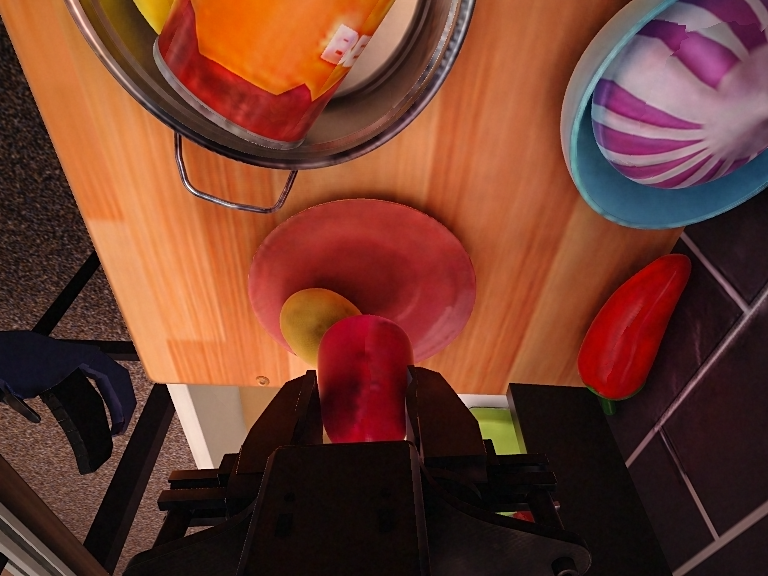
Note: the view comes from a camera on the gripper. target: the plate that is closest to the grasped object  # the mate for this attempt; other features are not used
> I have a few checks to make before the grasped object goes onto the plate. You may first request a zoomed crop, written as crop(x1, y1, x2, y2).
crop(200, 190, 550, 540)
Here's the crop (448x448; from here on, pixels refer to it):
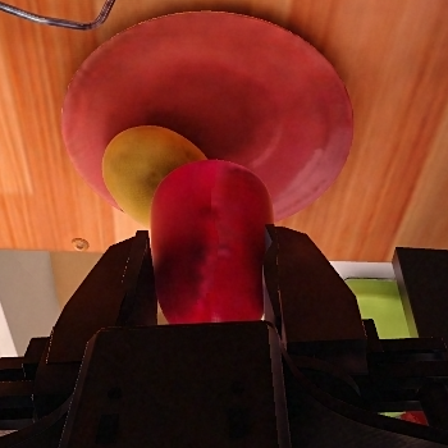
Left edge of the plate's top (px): [81, 131]
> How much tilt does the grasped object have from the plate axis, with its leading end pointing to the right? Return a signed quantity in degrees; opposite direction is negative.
-1.2
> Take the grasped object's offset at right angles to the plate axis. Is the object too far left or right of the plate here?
right
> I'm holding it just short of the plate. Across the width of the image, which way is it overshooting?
To the right.
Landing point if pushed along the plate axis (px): [216, 144]
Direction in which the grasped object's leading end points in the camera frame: [-0.03, -0.63, 0.77]
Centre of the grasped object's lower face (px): [214, 206]
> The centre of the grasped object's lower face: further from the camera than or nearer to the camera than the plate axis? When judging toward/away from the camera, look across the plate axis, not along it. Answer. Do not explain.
Further
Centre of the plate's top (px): [208, 135]
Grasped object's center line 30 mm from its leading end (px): [215, 288]
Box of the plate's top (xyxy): [83, 26, 334, 218]
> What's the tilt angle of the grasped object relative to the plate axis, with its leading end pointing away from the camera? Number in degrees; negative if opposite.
+1.6
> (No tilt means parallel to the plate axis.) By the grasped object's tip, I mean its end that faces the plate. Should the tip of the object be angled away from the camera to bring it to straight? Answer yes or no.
no
